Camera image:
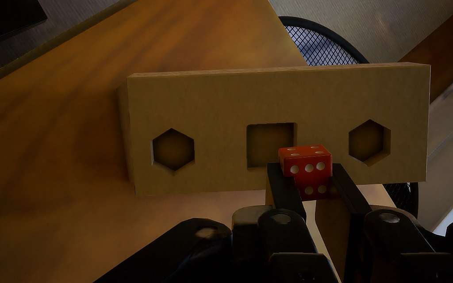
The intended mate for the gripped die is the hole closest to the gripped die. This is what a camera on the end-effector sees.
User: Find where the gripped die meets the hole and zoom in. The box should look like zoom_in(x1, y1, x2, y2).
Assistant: zoom_in(230, 100, 350, 220)
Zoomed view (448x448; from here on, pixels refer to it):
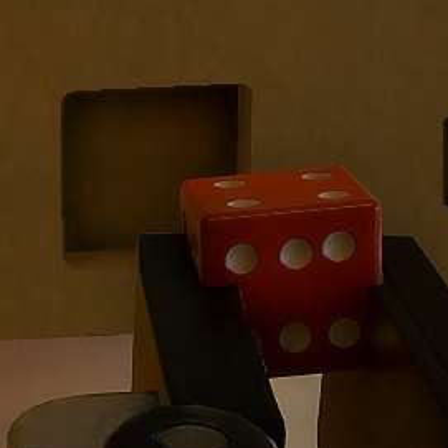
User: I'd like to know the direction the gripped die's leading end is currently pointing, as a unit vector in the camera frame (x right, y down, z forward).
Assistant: [-0.05, -0.19, 0.98]
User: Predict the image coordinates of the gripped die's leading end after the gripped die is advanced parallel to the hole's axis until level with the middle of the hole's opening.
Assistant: (196, 160)
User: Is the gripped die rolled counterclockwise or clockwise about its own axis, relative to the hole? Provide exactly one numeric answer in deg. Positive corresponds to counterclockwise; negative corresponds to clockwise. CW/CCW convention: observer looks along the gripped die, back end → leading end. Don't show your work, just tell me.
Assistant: 3
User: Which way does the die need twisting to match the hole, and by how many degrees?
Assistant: Clockwise, 3°
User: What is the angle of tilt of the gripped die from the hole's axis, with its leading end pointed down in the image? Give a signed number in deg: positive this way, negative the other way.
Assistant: 1
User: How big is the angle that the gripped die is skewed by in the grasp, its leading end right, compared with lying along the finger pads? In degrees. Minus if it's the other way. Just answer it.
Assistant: -1
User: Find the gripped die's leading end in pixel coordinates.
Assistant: (264, 250)
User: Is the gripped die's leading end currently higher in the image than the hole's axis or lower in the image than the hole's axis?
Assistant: Higher
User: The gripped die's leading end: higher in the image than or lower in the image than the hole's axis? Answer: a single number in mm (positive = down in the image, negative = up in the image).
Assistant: -2
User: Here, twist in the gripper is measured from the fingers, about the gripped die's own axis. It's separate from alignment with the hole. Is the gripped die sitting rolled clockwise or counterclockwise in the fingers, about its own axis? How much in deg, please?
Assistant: Counterclockwise, 5°
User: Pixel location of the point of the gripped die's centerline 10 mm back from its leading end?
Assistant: (287, 278)
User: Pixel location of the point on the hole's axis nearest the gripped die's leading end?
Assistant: (215, 271)
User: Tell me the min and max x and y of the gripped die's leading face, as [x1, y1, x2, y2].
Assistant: [174, 163, 352, 335]
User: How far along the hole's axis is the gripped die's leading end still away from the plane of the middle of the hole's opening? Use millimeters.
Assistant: Can't tell exactly from nearly end-on: about 28 to 50 mm. A side view would settle it.
